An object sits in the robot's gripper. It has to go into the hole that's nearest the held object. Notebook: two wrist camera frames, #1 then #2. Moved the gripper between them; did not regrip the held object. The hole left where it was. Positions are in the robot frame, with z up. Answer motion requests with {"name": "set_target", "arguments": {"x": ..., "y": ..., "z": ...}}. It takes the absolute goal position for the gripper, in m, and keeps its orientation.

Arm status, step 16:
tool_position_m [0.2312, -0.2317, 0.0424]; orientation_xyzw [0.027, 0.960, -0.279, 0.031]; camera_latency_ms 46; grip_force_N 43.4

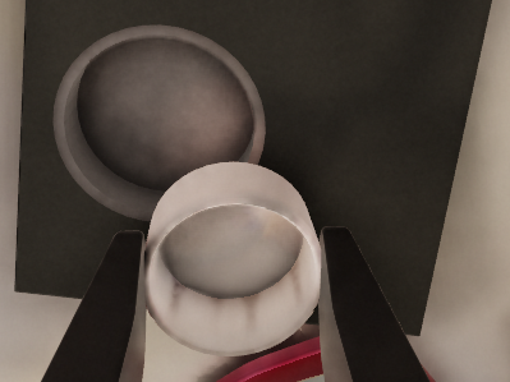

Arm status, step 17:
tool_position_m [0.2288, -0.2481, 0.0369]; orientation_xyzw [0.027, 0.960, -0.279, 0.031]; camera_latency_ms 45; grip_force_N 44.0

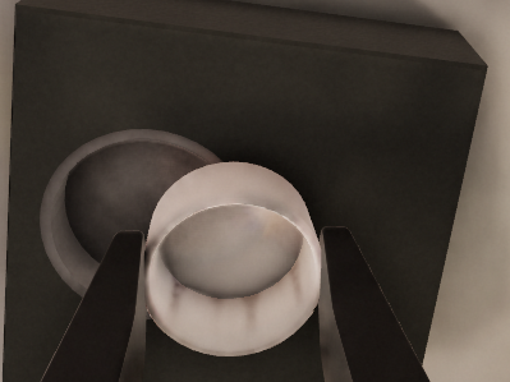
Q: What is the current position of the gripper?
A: [0.2288, -0.2481, 0.0369]
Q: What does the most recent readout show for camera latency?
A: 45 ms
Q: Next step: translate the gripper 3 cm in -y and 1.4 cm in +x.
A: {"name": "set_target", "arguments": {"x": 0.2428, "y": -0.2781, "z": 0.0369}}
